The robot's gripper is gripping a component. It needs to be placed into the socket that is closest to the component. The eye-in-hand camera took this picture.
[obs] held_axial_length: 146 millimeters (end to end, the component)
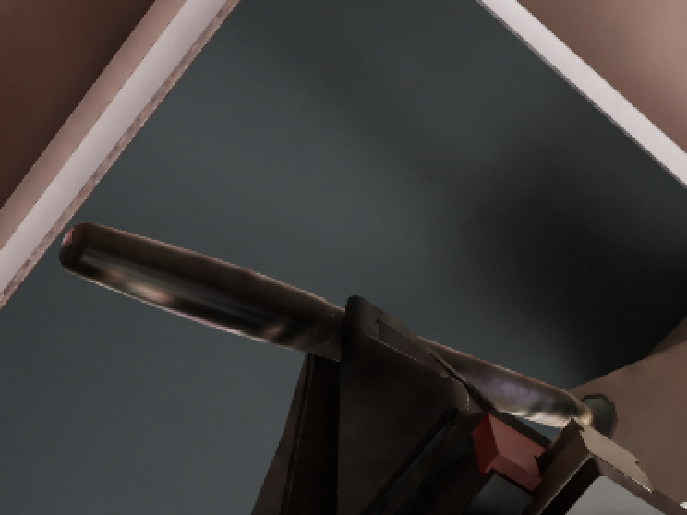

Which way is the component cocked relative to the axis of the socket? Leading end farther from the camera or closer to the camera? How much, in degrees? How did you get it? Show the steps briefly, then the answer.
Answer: If it were straight, the component would be seen about 34° from end-on
It's seen about 33° from end-on
Its tail end leans 34 - 33 = 1° closer to the camera, so its leading end points farther from the camera
=> Farther, 1°

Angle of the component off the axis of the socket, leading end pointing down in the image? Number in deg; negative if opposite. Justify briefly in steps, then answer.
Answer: Leading end at (592, 419)
50 mm back along its center line: (479, 381)
If it were straight, that would be at (478, 376)
The difference has a component of 4.8 px down in the image
At about 4.43 px/mm, that's 4.8 / 4.43 = 1.1 mm
Its tail end leans asin(1.1 / 50) = 1° that way, so its leading end points up in the image
=> -1
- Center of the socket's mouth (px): (592, 422)
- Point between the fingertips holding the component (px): (389, 356)
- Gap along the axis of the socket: 2.8 mm
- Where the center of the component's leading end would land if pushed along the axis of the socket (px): (597, 421)
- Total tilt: 2°
